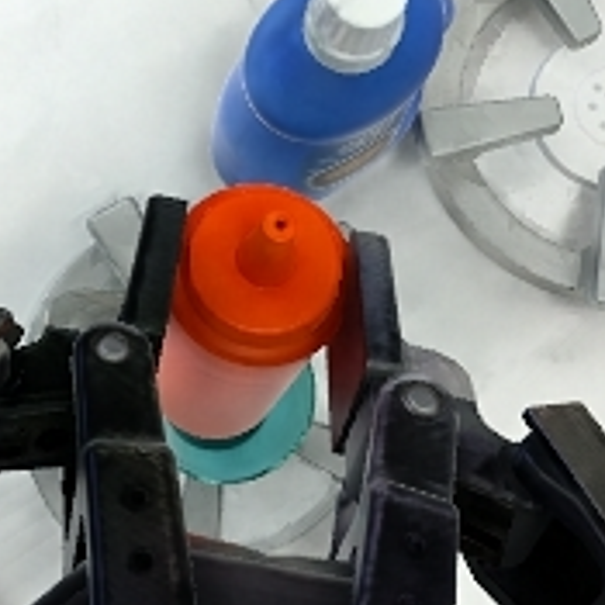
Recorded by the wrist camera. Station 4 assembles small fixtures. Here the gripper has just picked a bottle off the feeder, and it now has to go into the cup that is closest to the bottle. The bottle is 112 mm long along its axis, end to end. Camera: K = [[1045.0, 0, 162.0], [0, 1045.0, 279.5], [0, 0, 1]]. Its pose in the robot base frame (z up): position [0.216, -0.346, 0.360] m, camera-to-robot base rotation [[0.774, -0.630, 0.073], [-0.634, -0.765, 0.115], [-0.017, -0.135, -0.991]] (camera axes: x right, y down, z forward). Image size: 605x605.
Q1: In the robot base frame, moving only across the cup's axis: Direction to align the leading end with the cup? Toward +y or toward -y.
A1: -y
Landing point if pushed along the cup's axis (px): (212, 373)
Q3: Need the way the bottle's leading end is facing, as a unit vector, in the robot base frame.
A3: [-0.16, -0.08, -0.98]
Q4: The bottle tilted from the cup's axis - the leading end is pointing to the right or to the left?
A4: Left
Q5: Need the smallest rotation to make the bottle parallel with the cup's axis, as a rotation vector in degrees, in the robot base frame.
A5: [5, -9, 0]
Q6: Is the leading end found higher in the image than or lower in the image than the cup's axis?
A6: Higher
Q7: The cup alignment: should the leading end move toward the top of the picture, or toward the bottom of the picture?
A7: Down
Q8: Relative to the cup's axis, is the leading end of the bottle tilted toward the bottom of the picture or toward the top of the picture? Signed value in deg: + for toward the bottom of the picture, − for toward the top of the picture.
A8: 10
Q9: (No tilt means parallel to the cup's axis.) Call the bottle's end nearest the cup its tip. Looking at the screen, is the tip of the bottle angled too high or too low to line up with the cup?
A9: Too low
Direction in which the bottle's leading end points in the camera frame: [-0.05, 0.30, 0.95]
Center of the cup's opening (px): (224, 391)
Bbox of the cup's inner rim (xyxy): [137, 306, 311, 479]
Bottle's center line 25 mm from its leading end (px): (223, 350)
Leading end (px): (213, 372)
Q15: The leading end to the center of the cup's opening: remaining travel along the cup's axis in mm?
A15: Can't tell exactly when looking along the axis: about 0 to 14 mm. A side view would settle it.
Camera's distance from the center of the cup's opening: 28.0 cm
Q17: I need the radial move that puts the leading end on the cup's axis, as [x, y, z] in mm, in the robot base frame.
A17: [-0.5, -5.8, 0.0]
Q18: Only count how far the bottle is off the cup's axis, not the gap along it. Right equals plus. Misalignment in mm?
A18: -3.3 mm
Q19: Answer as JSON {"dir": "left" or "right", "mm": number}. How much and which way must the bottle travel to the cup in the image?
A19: {"dir": "right", "mm": 3.3}
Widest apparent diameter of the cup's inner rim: 176 px
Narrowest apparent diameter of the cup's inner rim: 172 px
